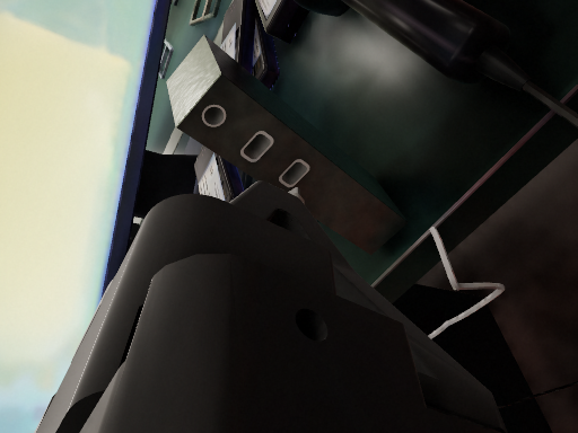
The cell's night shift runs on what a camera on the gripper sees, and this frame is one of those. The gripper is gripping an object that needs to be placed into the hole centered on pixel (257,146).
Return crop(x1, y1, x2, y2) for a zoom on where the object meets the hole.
crop(200, 90, 320, 210)
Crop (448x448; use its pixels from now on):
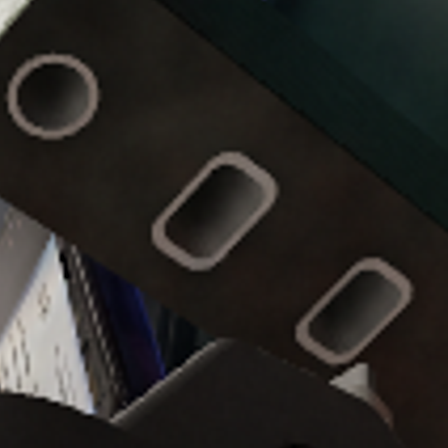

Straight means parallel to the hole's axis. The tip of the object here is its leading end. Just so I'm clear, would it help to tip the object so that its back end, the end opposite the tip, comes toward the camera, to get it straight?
No

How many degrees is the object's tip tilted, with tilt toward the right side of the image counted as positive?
14°

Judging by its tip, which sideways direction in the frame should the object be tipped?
Left

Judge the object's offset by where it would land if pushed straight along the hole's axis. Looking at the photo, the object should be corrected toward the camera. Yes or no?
Yes
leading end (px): x=339, y=384
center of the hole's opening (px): x=214, y=212
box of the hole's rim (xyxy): [163, 164, 265, 258]
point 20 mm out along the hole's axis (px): x=267, y=329
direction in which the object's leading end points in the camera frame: [0.01, -0.58, 0.82]

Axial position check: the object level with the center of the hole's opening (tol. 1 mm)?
no
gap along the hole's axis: 22.5 mm
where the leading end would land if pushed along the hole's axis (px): x=273, y=251
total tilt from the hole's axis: 17°
